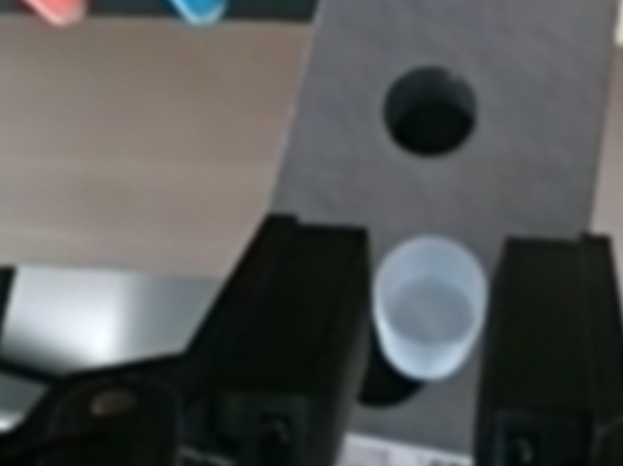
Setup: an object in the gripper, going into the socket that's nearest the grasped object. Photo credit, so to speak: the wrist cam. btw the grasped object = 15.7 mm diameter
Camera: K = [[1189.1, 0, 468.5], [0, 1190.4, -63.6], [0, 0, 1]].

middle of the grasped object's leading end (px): (428, 327)
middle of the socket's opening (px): (381, 352)
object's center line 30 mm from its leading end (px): (430, 294)
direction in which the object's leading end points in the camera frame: [-0.04, 0.44, 0.89]
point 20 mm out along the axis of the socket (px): (368, 334)
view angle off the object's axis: 8°
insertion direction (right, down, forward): [0.03, 0.45, 0.89]

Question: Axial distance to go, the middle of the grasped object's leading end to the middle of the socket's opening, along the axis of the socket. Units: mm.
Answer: Can't tell exactly when looking along the axis: roughly 4 to 26 mm. A look from the side would settle it.
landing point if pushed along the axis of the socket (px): (432, 339)

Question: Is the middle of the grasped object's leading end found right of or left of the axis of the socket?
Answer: right

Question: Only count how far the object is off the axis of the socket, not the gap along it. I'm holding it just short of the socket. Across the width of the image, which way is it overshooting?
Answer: To the right.

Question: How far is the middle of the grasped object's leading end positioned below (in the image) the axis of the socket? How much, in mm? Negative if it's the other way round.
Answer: -2

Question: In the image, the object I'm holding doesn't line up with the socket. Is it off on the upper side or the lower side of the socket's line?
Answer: upper

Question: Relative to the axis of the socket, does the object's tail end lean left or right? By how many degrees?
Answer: right, 4°

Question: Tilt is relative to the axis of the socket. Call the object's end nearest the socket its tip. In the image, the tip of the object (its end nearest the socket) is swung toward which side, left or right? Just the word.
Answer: left
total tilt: 4°
